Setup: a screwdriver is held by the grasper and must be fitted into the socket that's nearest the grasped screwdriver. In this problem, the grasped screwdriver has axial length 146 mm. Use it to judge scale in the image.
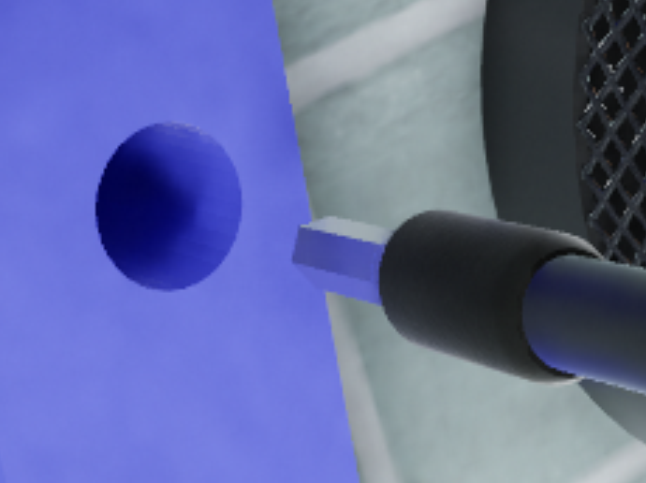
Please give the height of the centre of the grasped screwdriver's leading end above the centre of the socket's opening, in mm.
9 mm
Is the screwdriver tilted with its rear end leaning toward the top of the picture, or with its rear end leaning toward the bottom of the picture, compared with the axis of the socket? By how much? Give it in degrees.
up, 1°
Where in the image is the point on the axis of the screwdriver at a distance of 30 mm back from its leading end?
[560, 303]
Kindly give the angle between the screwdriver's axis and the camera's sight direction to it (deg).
25°
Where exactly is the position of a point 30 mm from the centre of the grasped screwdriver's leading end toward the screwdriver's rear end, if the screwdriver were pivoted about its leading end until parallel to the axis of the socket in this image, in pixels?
[632, 338]
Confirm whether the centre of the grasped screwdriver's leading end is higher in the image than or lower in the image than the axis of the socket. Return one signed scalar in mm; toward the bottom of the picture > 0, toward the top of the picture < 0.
0
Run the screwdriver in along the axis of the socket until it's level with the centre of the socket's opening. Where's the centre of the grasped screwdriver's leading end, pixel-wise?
[236, 228]
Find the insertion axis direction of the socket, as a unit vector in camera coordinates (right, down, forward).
[-0.66, -0.17, 0.73]
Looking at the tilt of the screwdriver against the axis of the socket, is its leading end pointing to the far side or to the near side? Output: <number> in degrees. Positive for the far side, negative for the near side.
10
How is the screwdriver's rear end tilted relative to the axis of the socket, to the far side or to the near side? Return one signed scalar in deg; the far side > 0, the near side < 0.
-10
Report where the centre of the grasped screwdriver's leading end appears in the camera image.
[317, 251]
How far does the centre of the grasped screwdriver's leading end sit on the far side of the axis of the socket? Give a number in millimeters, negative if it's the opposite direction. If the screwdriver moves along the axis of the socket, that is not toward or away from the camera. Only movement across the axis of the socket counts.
5
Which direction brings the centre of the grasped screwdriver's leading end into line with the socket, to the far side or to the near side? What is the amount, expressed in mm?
near side, 5 mm
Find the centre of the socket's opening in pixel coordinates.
[170, 207]
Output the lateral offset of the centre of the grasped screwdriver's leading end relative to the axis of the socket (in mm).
5 mm
